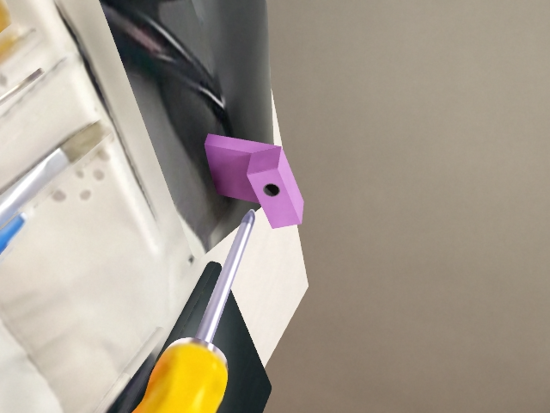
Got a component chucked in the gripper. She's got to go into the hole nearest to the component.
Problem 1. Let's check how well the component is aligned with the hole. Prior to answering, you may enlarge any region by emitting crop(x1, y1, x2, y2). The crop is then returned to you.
crop(200, 160, 320, 280)
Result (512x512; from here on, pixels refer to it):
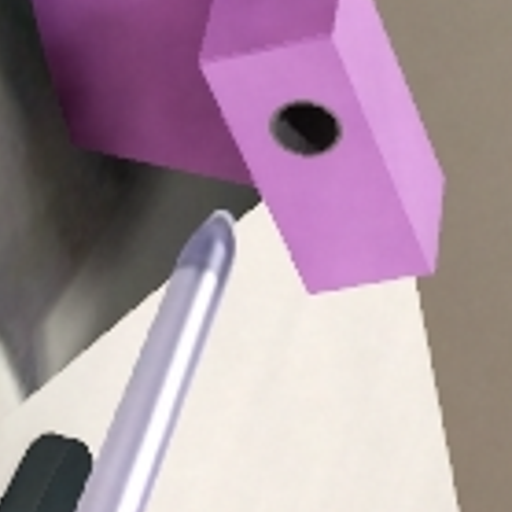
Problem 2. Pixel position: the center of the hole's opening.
(305, 128)
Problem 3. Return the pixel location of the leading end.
(223, 219)
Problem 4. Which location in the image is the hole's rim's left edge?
(273, 122)
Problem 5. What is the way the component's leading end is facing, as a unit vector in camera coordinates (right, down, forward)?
[0.17, -0.52, 0.83]
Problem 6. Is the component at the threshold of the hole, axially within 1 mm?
no
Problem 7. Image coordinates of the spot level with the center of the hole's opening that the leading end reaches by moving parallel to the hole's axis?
(240, 136)
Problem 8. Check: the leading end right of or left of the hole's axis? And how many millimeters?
left, 6 mm
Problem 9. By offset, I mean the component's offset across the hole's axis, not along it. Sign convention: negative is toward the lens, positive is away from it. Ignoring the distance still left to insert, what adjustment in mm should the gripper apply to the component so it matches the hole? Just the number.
-3
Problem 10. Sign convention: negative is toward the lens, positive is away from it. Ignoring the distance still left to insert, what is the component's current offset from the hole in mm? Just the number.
3
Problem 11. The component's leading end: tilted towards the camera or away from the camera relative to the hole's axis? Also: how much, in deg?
away, 9 degrees
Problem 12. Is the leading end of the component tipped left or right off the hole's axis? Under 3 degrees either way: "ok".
right
